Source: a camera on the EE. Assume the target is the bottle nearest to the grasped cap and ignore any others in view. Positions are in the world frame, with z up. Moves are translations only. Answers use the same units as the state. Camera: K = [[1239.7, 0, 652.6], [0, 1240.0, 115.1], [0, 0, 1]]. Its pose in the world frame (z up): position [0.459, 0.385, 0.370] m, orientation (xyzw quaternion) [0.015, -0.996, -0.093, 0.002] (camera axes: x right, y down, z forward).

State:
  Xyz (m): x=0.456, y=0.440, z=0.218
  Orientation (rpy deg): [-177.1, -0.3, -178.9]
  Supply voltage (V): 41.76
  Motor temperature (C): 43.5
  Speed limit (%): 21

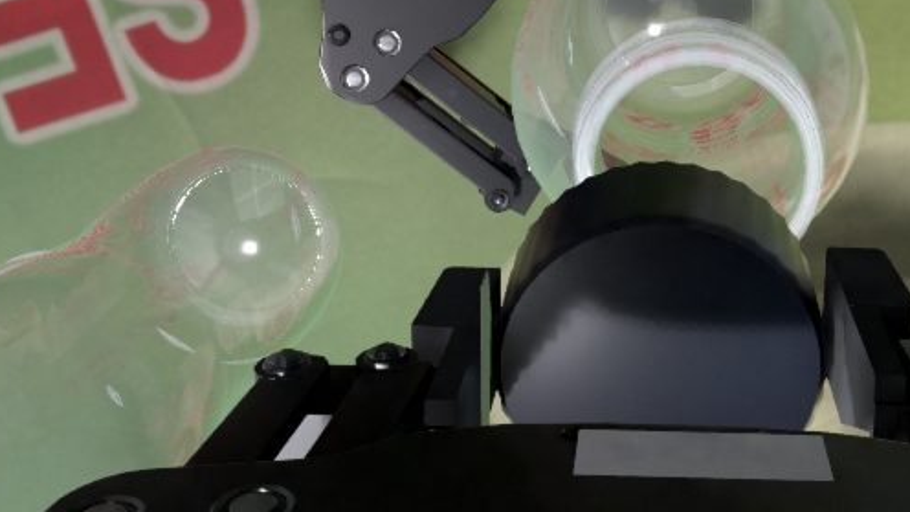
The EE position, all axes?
x=0.456, y=0.440, z=0.218
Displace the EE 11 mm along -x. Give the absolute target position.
x=0.445, y=0.440, z=0.218
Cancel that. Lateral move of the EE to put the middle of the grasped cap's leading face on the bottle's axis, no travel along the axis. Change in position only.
x=-0.005, y=-0.017, z=0.000
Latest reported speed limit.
21%
